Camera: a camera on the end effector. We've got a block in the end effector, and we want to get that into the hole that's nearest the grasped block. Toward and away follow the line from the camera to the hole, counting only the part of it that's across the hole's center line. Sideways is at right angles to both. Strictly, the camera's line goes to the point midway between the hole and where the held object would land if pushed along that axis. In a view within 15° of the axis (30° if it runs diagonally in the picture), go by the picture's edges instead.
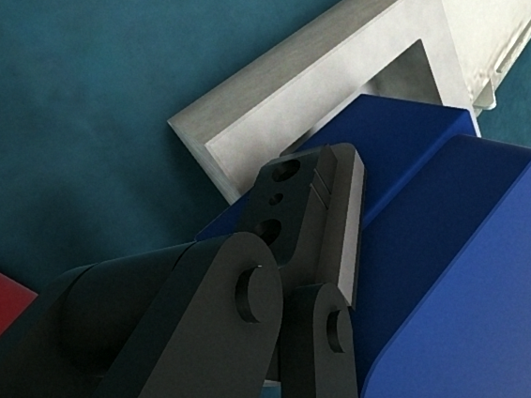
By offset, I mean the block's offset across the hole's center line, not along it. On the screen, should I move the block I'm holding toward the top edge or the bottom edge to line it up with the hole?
top
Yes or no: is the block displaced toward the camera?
Yes
